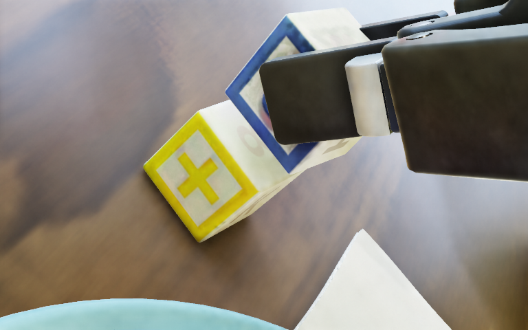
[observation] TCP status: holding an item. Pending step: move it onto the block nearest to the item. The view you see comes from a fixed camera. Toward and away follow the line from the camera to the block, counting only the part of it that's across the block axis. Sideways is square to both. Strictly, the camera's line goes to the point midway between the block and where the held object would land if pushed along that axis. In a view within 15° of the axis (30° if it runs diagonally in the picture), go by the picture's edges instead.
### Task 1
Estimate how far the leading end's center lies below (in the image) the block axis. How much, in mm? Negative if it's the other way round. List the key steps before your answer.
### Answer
Leading end at (285, 124), block at (257, 138)
Gap along the axis ≈ 10.4 mm
Pushed straight on, it lands at (262, 145)
Its miss has a component of 8.7 px toward the bottom of the picture
Scale that way ≈ 3.49 px/mm
Offset = 8.7 / 3.49 = 2.5 mm
So: 2.5

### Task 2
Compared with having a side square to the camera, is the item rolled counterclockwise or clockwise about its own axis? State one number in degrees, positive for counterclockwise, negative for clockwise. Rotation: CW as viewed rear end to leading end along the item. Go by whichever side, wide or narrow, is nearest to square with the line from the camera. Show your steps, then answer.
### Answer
Across its leading end, its midline runs from (253, 84) to (318, 166)
Square to the camera, that would run from (245, 88) to (325, 160)
So it's rolled about 18° clockwise
So: -18

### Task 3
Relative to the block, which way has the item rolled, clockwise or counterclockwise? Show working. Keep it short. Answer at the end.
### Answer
Across its leading end, its midline runs from (253, 84) to (318, 166)
Matched to the block, that would run from (250, 85) to (321, 164)
So it's rolled about 6° clockwise
So: clockwise

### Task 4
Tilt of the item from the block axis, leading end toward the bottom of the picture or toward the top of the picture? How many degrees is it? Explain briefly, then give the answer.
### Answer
Leading end at (285, 124)
10 mm back along its center line: (306, 101)
If it were straight, that would be at (308, 104)
The difference has a component of 3.5 px toward the top of the picture
At about 3.65 px/mm, that's 3.5 / 3.65 = 1.0 mm
Its rear end leans asin(1.0 / 10) = 6° that way, so its leading end points toward the bottom of the picture
So: down, 6 deg
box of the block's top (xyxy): [198, 88, 311, 194]
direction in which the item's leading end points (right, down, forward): [-0.56, 0.61, 0.56]
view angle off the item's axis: 59 deg
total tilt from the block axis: 6 deg
